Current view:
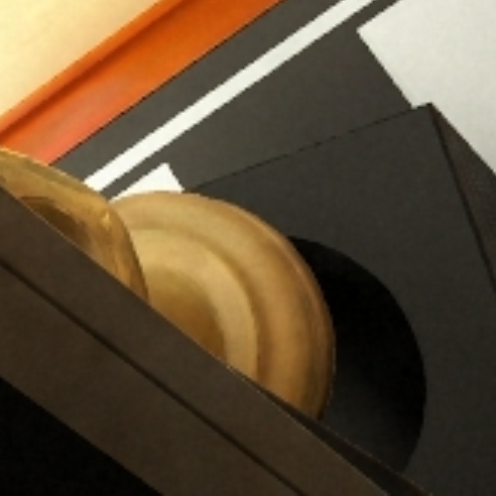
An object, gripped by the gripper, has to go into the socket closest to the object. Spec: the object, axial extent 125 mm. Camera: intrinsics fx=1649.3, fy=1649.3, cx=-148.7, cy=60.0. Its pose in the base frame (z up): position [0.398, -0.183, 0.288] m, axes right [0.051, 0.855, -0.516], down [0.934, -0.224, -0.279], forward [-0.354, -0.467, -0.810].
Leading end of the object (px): (183, 351)
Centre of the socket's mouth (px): (268, 385)
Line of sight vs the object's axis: 21°
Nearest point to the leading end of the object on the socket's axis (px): (181, 351)
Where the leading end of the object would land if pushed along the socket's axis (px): (269, 384)
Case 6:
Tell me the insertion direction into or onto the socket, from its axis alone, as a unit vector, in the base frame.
[0.00, 0.00, -1.00]
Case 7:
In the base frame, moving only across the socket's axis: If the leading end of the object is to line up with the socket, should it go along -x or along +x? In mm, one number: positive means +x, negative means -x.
0.0
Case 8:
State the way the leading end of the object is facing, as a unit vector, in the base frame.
[-0.07, 0.02, -1.00]
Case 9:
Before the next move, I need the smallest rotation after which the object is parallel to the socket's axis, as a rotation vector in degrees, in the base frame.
[-1, -4, 0]
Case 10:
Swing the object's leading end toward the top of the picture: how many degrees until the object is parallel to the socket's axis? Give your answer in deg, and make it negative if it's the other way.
-4
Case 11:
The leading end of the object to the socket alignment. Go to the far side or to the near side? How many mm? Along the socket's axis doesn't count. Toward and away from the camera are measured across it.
0.1 mm to the far side
